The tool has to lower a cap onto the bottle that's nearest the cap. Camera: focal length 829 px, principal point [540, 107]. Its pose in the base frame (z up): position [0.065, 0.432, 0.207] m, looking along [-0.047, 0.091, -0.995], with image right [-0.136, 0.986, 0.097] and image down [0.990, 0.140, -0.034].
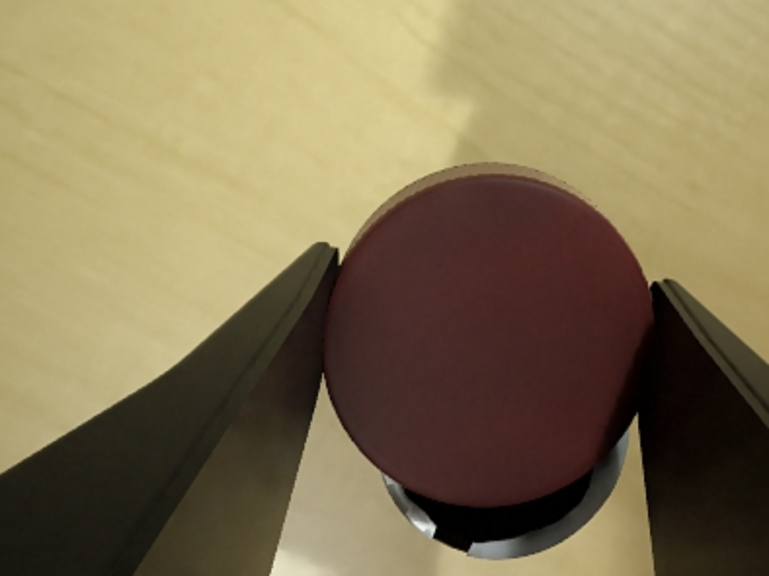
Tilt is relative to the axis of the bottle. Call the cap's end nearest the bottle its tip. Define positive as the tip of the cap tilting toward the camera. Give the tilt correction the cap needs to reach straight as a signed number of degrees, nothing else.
-4

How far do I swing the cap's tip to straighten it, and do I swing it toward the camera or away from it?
4°, away from the camera

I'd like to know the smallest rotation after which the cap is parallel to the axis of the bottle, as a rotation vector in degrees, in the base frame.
[1, -4, 0]

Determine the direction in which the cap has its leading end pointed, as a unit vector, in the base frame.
[-0.06, -0.02, -1.00]

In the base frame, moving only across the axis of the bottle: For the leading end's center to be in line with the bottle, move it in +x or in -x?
+x

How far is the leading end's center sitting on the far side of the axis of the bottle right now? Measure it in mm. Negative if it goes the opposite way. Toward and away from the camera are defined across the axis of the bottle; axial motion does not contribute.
-18.0

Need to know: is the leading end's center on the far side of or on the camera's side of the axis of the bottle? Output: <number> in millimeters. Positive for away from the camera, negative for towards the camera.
-18.0

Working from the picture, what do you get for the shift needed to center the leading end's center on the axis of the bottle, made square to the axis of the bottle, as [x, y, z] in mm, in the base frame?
[17.3, 5.0, 0.0]

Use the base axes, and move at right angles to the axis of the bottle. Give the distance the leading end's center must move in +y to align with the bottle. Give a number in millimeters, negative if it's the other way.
+5.0
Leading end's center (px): [488, 316]
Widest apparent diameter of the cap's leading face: 313 px
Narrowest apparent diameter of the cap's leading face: 301 px
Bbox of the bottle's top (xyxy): [374, 301, 630, 560]
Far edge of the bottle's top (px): [524, 559]
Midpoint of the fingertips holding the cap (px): [486, 280]
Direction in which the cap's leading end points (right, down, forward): [-0.11, -0.03, 0.99]
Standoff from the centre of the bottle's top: 8.3 mm
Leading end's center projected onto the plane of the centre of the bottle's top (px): [486, 303]
